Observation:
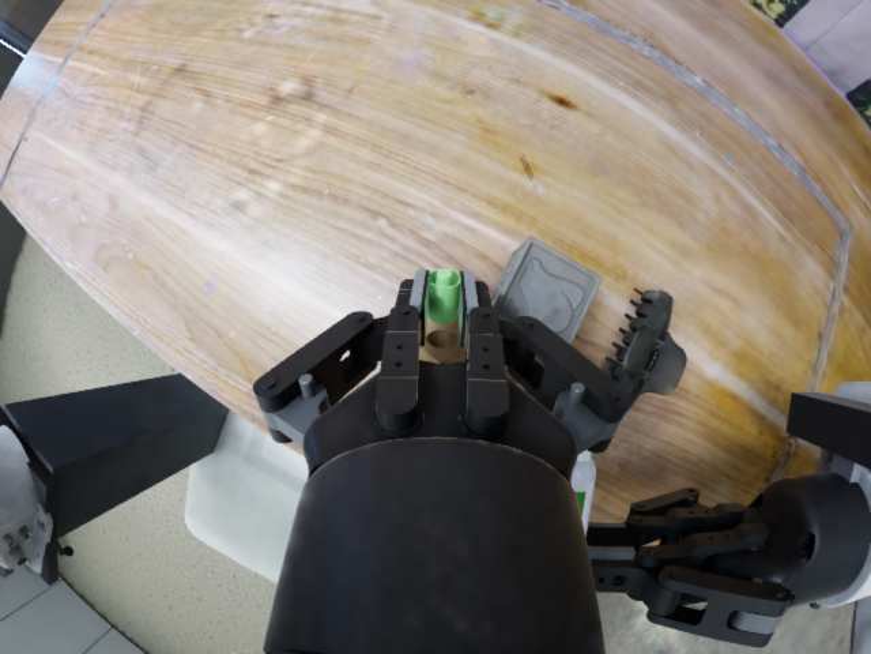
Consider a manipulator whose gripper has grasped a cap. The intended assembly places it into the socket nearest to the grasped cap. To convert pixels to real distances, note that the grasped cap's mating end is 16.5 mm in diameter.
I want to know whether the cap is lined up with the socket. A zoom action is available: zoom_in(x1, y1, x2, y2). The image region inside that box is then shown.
zoom_in(350, 240, 500, 390)
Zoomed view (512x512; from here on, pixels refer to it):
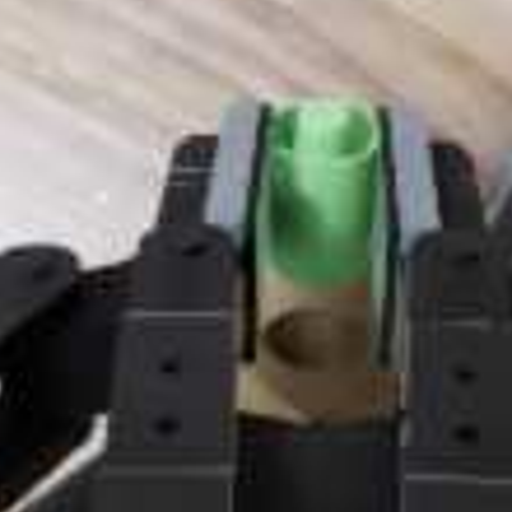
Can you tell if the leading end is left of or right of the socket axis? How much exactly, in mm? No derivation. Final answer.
0 mm
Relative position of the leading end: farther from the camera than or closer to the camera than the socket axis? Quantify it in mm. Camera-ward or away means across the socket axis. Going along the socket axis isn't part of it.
2 mm closer
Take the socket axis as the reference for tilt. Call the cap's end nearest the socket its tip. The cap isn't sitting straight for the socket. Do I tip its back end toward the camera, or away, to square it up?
Away
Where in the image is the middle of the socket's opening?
(315, 337)
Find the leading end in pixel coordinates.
(318, 256)
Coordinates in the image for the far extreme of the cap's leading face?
(320, 225)
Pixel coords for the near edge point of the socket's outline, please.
(313, 370)
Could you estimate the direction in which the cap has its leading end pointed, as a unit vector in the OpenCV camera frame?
[-0.02, 0.75, 0.67]
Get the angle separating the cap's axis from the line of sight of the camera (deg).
50
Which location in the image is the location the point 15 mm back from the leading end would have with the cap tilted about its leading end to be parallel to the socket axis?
(323, 172)
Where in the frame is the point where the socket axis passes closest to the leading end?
(320, 251)
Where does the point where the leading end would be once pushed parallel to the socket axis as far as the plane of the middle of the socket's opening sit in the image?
(313, 343)
